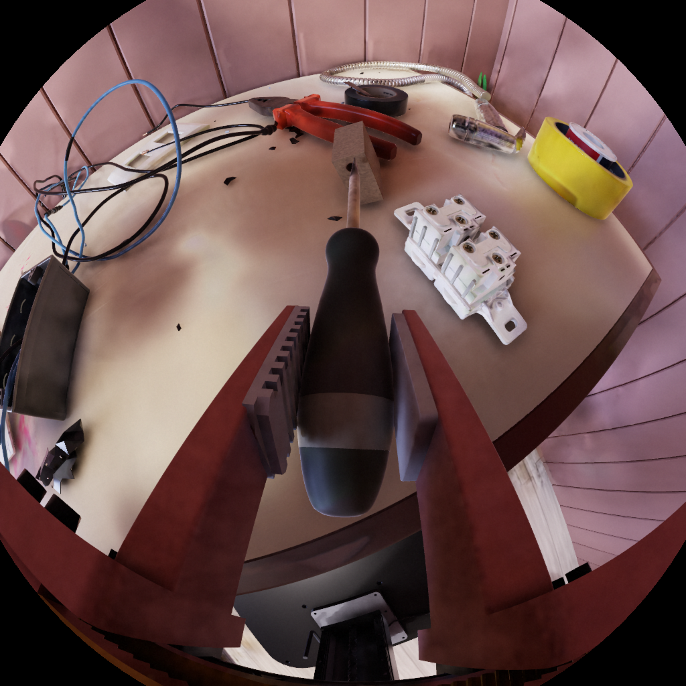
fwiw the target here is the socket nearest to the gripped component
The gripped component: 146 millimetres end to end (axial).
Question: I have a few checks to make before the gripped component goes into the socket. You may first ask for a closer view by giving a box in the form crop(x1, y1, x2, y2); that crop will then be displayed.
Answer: crop(300, 120, 400, 220)
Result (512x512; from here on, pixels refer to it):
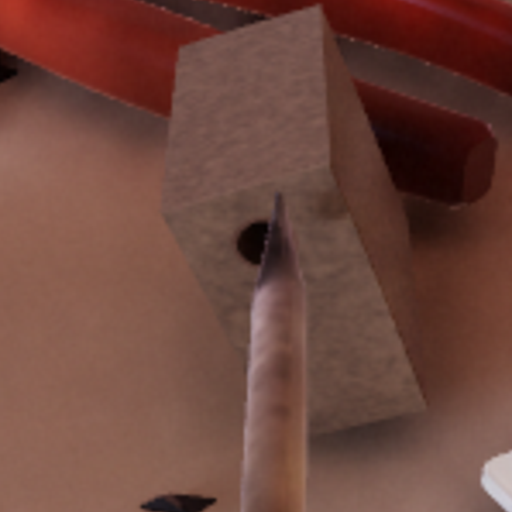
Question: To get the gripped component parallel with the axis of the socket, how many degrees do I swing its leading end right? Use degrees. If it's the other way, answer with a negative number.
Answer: -0.9
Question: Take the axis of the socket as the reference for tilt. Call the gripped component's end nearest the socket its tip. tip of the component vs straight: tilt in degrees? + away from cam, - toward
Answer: +5.1°
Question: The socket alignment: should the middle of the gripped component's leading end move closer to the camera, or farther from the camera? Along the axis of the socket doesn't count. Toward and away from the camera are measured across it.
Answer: farther
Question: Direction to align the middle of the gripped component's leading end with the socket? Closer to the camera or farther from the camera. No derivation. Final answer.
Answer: farther
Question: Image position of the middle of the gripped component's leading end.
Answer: [282, 207]
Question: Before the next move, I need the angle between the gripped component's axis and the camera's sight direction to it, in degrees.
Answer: 26.8°
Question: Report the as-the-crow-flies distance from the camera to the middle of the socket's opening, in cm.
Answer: 15.5 cm
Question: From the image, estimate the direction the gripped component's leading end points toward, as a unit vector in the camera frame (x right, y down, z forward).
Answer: [0.05, -0.91, 0.42]
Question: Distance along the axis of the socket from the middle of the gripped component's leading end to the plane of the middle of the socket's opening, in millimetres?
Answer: 3 mm
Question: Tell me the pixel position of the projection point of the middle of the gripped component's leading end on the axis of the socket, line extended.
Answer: [264, 258]
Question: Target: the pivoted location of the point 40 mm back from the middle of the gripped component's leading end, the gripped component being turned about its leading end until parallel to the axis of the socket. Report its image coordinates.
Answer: [284, 460]
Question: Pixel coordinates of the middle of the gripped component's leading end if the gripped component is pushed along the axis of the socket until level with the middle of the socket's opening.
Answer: [282, 193]
